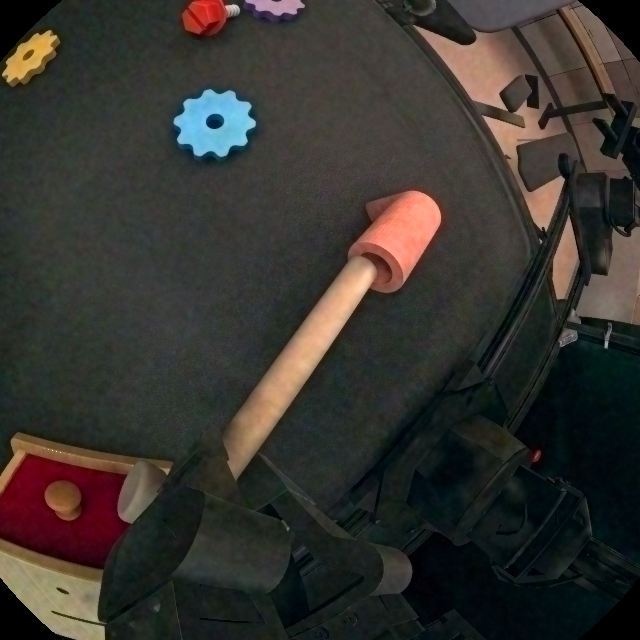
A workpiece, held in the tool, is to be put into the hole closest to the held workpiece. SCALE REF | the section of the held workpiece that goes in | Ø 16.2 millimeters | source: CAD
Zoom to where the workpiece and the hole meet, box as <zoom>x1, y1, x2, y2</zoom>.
<zoom>280, 220, 430, 370</zoom>
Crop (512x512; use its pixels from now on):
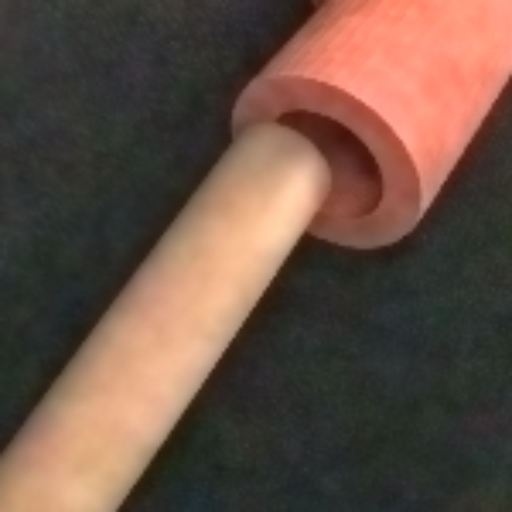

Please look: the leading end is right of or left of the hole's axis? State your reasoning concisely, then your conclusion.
Leading end at (289, 154), hole at (323, 166)
Gap along the axis ≈ 0.7 mm
Pushed straight in, it lands at (291, 151)
Its miss has a component of 33.8 px left
Scale that way ≈ 6.83 px/mm
Offset = 33.8 / 6.83 = 4.9 mm
So: left

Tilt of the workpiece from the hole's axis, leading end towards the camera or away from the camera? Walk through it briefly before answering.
Leading end at (289, 154)
50 mm back along its center line: (101, 429)
If it were straight, that would be at (86, 402)
The difference has a component of 14.1 px away from the camera
At about 2.8 px/mm, that's 14.1 / 2.8 = 5.0 mm
Its back end leans asin(5.0 / 50) = 6° that way, so its leading end points towards the camera
So: towards

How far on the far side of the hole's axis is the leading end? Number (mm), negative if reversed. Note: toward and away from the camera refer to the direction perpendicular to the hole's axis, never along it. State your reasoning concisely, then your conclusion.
Leading end at (289, 154), hole at (323, 166)
Gap along the axis ≈ 0.7 mm
Pushed straight in, it lands at (291, 151)
Its miss has a component of 8.2 px away from the camera
Scale that way ≈ 4.36 px/mm
Offset = 8.2 / 4.36 = 1.9 mm
So: +1.9

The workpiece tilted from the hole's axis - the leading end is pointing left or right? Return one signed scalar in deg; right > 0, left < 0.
-4

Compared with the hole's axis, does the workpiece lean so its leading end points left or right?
left
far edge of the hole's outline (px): (296, 198)
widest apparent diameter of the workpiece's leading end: 103 px
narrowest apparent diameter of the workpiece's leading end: 57 px
